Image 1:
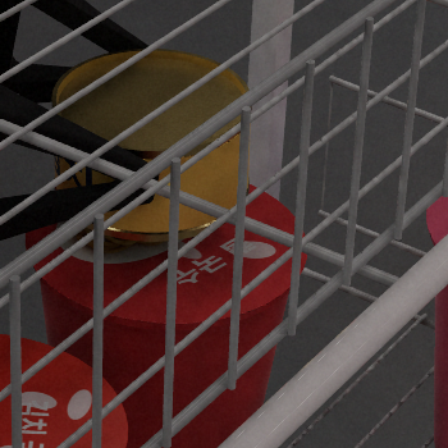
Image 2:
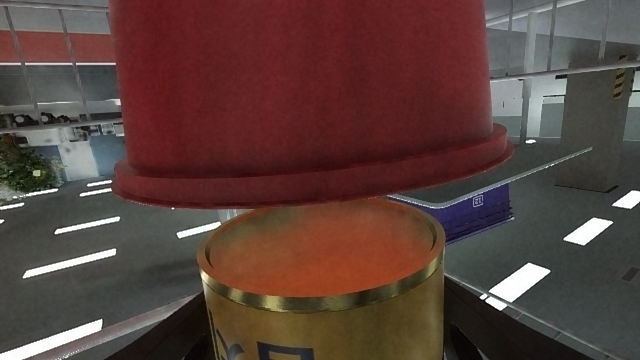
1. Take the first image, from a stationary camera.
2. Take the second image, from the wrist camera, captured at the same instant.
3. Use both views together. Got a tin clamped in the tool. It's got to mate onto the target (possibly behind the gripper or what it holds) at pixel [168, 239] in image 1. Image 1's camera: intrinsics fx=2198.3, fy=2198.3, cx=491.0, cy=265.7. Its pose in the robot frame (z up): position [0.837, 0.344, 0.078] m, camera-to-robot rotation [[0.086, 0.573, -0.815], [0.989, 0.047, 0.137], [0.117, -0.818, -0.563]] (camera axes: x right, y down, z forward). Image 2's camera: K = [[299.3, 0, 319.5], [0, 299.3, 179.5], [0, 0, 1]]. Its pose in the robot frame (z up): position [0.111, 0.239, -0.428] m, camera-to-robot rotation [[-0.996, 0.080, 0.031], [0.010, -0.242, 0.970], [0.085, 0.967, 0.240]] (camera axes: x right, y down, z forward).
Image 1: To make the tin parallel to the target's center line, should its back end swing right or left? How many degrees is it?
2° right
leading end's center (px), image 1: (152, 186)
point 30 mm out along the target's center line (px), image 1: (170, 175)
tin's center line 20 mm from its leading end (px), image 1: (152, 142)
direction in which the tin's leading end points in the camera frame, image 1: [-0.09, 0.81, 0.57]
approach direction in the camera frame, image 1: [-0.12, 0.82, 0.56]
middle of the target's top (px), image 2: (312, 150)
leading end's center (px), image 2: (320, 227)
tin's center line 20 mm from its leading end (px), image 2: (324, 283)
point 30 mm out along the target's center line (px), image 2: (320, 235)
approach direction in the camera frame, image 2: [-0.08, -0.97, -0.24]
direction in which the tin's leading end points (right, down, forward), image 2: [-0.08, -0.97, -0.21]
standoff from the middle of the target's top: 24 mm
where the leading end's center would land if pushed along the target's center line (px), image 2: (313, 153)
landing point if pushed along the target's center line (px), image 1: (150, 238)
